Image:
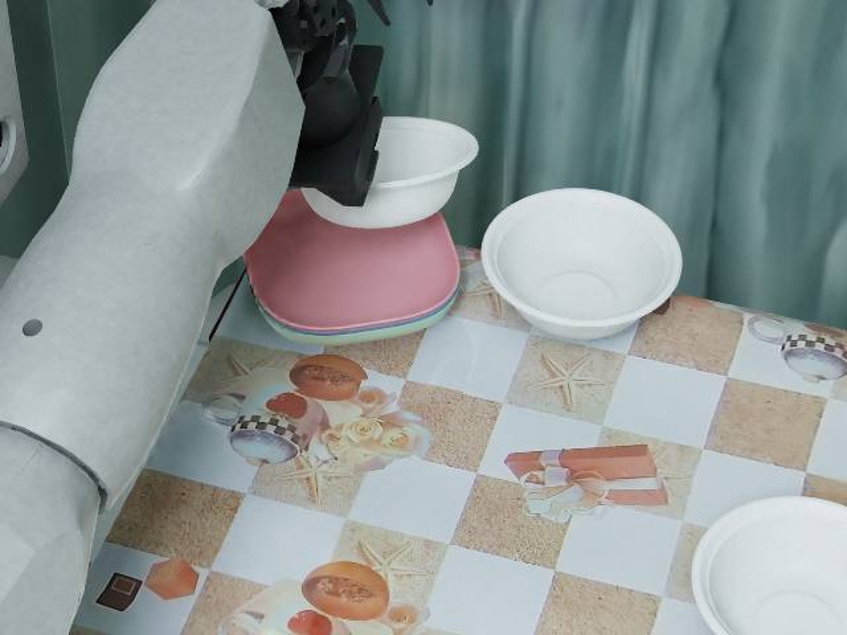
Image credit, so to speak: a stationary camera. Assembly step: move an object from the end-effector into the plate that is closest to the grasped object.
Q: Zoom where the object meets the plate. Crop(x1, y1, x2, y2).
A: crop(100, 50, 560, 510)
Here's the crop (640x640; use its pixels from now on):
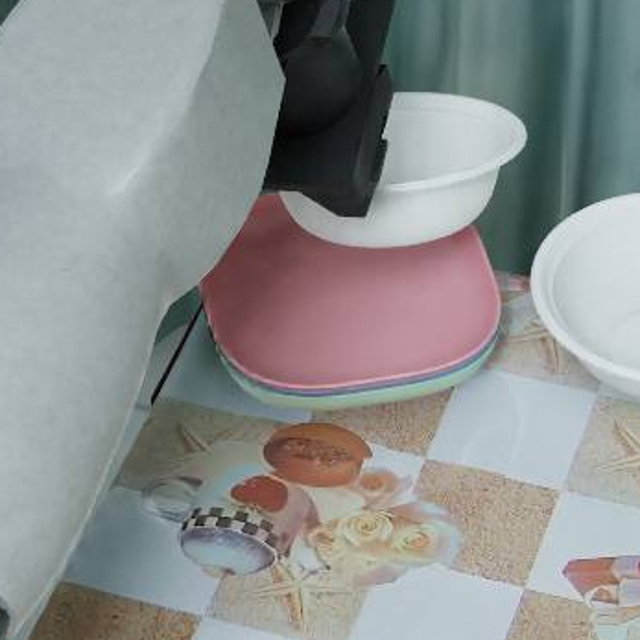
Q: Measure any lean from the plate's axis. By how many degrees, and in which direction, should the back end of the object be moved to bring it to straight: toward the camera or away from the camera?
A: 21°, toward the camera
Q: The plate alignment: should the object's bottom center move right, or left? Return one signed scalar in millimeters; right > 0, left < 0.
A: -20.8
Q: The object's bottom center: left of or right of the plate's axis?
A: Right
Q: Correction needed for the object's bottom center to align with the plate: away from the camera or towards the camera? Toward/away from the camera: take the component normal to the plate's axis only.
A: Towards
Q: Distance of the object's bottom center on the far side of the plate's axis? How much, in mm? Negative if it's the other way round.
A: 11.0
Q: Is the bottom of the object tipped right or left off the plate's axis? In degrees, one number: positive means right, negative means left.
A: 4
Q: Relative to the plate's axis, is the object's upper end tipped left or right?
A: Left
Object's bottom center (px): (389, 221)
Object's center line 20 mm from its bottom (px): (386, 183)
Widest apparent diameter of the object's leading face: 159 px
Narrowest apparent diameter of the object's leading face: 56 px
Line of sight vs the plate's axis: 47°
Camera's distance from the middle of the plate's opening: 150.7 cm
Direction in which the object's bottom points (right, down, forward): [0.05, 0.92, 0.40]
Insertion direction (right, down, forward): [-0.02, 0.71, 0.70]
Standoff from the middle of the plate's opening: 28.8 mm
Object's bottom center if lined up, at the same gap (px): (346, 236)
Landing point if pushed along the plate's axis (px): (388, 264)
